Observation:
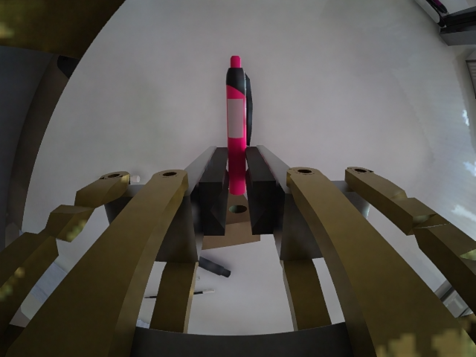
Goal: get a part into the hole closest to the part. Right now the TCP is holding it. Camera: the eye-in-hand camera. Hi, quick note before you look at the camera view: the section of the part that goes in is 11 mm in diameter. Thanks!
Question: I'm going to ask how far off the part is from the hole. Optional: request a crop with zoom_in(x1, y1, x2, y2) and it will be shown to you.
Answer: zoom_in(180, 120, 300, 240)
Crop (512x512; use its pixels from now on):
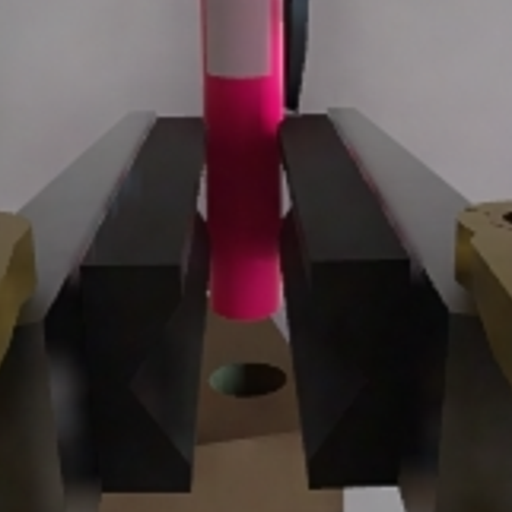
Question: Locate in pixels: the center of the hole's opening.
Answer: (248, 379)
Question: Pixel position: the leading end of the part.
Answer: (245, 303)
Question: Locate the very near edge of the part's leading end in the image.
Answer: (246, 320)
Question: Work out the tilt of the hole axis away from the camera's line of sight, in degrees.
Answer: 63
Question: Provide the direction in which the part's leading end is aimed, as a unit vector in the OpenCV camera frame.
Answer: [0.01, 0.90, 0.43]
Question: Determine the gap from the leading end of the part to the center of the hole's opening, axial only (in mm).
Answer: 13.9
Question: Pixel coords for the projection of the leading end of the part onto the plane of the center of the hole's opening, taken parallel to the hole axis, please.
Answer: (248, 383)
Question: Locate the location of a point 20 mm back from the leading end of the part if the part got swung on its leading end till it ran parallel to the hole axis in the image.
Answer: (241, 177)
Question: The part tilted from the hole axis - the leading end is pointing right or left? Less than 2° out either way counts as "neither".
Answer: neither
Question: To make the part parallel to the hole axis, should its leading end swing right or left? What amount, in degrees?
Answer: 1° right
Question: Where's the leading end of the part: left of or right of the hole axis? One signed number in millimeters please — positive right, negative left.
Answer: 0.0
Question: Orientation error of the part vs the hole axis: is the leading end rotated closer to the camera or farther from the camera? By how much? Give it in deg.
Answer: 6° farther
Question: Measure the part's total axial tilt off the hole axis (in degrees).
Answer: 7
